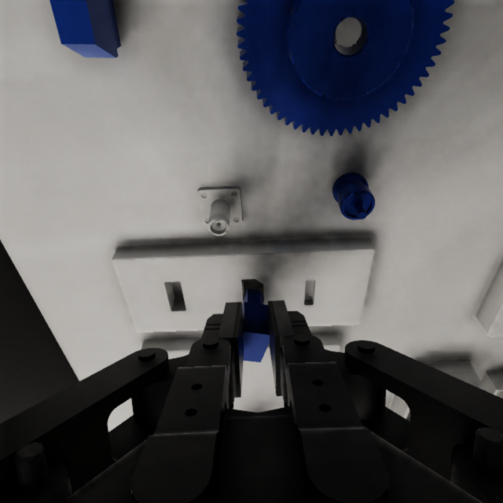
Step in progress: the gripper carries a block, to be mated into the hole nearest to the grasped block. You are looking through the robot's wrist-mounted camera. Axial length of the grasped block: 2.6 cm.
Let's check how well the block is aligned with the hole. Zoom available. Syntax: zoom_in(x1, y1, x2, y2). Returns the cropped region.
zoom_in(210, 270, 310, 370)
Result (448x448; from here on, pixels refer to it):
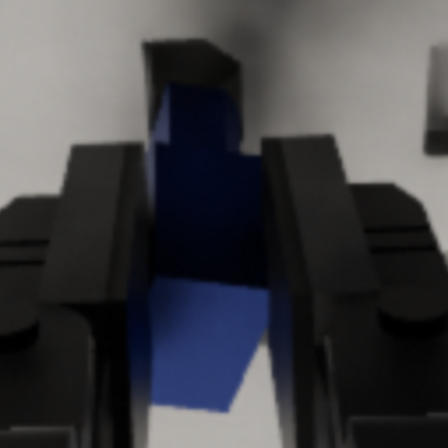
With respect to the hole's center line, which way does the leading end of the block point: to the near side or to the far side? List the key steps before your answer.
If it were straight, the block would be seen about 45° from end-on
It's seen about 50° from end-on
Its rear end leans 50 - 45 = 5° to the far side, so its leading end points to the near side
Final answer: Near side
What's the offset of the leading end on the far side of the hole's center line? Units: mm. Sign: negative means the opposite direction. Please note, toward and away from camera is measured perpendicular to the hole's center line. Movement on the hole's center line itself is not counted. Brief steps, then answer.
Leading end at (188, 137), hole at (193, 105)
Gap along the axis ≈ 1.2 mm
Pushed straight in, it lands at (188, 129)
Its miss has a component of 24.2 px to the far side
Scale that way ≈ 6.71 px/mm
Offset = 24.2 / 6.71 = 3.6 mm
Final answer: 3.6
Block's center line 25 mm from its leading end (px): (193, 337)
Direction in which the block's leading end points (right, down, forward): [-0.02, -0.67, 0.74]
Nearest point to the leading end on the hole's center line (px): (194, 113)
